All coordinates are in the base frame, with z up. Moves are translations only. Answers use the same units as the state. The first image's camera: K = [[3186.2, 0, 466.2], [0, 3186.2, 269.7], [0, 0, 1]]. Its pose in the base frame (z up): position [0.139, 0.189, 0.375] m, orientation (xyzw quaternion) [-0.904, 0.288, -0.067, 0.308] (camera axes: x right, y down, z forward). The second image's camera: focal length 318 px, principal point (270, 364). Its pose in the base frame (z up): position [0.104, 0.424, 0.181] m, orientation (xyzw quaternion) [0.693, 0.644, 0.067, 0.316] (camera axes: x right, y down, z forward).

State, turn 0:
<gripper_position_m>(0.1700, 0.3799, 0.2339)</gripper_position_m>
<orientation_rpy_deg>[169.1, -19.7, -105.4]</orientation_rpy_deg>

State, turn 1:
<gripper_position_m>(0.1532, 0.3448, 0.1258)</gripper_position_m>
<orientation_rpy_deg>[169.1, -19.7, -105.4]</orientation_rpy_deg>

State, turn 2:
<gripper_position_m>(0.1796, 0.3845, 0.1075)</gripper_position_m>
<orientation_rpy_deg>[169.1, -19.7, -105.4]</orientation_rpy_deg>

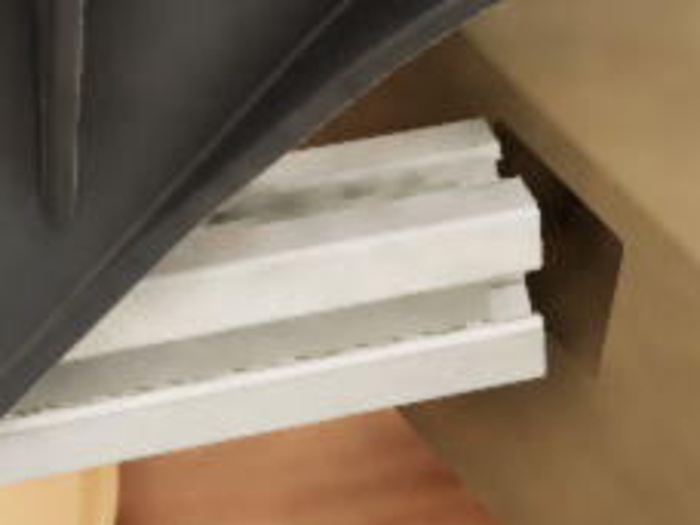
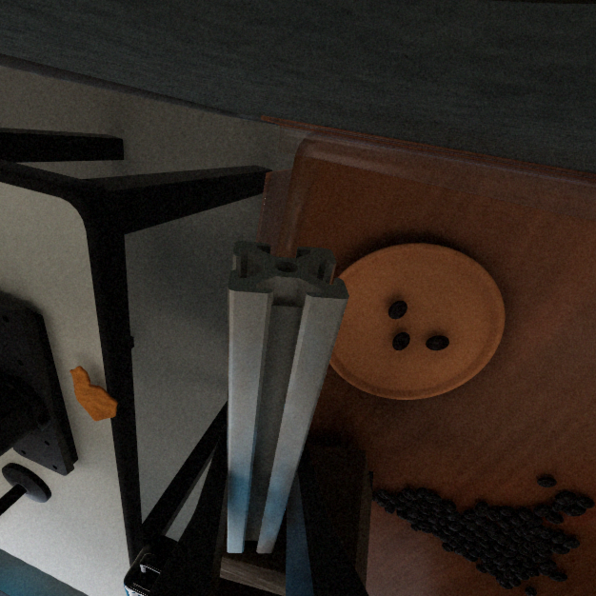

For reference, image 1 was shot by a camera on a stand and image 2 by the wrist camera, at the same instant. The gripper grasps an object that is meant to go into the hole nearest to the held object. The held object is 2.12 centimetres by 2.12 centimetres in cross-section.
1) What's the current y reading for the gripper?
0.3845

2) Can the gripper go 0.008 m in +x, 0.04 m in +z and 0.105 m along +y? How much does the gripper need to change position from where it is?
(0.0080, 0.1050, 0.0400)

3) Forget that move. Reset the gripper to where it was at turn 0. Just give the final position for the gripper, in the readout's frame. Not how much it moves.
(0.1700, 0.3799, 0.2339)

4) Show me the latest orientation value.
[169.1, -19.7, -105.4]

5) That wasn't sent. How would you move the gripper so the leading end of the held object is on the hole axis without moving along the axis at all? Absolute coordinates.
(0.1787, 0.3853, 0.1030)
